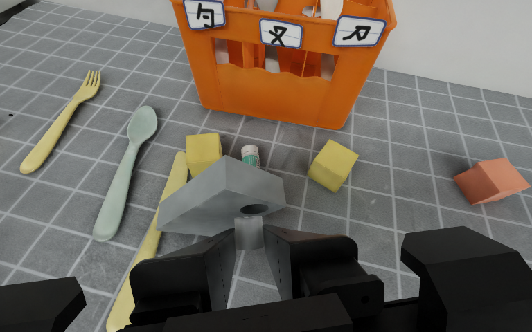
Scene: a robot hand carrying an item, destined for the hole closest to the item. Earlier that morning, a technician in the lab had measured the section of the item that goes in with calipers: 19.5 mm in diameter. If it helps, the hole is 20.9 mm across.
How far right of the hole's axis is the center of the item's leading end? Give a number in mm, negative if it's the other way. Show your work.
Leading end at [248, 216], hole at [254, 209]
Gap along the axis ≈ 5.1 mm
Pushed straight in, it lands at [247, 209]
Its miss has a component of 6.7 px left
Scale that way ≈ 1.39 px/mm
Offset = 6.7 / 1.39 = 4.8 mm
=> -4.8

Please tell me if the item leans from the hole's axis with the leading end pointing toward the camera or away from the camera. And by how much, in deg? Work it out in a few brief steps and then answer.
If it were straight, the item would be seen about 72° from end-on
It's seen about 92° from end-on
Its tail end leans 92 - 72 = 20° away from the camera, so its leading end points toward the camera
=> Toward, 20°

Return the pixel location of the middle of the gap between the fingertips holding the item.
[250, 231]

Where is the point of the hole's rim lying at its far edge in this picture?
[254, 214]

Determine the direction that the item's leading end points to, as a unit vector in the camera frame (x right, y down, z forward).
[-0.07, -0.98, 0.19]

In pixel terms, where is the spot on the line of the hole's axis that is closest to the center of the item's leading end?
[254, 216]

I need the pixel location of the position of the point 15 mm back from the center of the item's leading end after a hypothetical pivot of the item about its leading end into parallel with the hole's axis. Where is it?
[249, 238]
